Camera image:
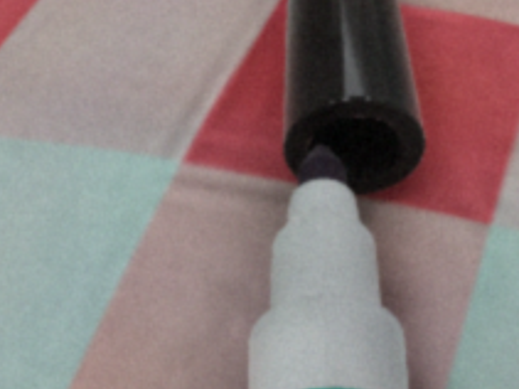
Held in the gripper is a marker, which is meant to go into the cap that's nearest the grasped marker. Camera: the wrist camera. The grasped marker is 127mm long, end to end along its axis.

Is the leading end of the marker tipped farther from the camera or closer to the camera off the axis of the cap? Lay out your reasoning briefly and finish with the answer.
Leading end at (321, 148)
30 mm back along its center line: (327, 371)
If it were straight, that would be at (333, 377)
The difference has a component of 6.9 px closer to the camera
At about 5.2 px/mm, that's 6.9 / 5.2 = 1.3 mm
Its tail end leans asin(1.3 / 30) = 2° that way, so its leading end points farther from the camera
Answer: Farther
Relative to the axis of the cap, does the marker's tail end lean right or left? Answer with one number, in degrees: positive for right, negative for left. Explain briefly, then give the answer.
Leading end at (321, 148)
30 mm back along its center line: (327, 371)
If it were straight, that would be at (333, 377)
The difference has a component of 4.9 px left
At about 10.66 px/mm, that's 4.9 / 10.66 = 0.5 mm
Its tail end leans asin(0.5 / 30) = 1° that way, so its leading end points right
Answer: -1
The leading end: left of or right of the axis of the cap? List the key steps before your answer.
Leading end at (321, 148), cap at (354, 151)
Gap along the axis ≈ 1.0 mm
Pushed straight in, it lands at (321, 142)
Its miss has a component of 33.0 px left
Scale that way ≈ 8.8 px/mm
Offset = 33.0 / 8.8 = 3.7 mm
Answer: Left
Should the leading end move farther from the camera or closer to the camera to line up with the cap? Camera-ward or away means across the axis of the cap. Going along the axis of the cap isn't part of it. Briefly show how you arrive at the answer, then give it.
Leading end at (321, 148), cap at (354, 151)
Gap along the axis ≈ 1.0 mm
Pushed straight in, it lands at (321, 142)
Its miss has a component of 11.3 px closer to the camera
Scale that way ≈ 5.96 px/mm
Offset = 11.3 / 5.96 = 1.9 mm
Answer: Farther
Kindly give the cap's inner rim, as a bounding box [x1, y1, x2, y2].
[306, 117, 401, 182]
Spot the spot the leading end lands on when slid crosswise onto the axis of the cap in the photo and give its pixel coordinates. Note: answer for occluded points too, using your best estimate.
(355, 157)
